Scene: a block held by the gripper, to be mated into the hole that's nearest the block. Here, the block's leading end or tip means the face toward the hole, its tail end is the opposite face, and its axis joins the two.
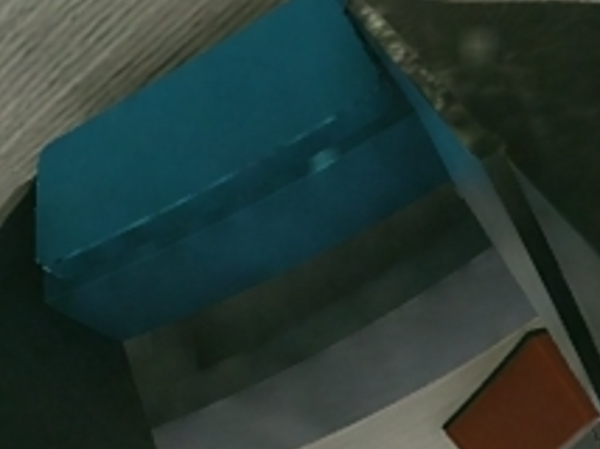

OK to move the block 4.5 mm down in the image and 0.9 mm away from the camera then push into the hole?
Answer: Not yet. Swing the block's tail end 9° away from the camera, pivoting on its leading end. Then make that move, and guide it straight in.
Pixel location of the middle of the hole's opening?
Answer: (280,248)
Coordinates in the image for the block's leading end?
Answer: (258,199)
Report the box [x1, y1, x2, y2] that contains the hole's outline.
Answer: [143, 97, 470, 391]
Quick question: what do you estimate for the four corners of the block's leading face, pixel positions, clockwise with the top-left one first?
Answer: (106,206), (383,50), (462,173), (121,343)
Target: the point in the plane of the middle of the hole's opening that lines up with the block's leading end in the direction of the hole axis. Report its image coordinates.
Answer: (298,232)
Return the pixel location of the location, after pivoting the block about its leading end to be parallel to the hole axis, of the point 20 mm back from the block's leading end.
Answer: (183,136)
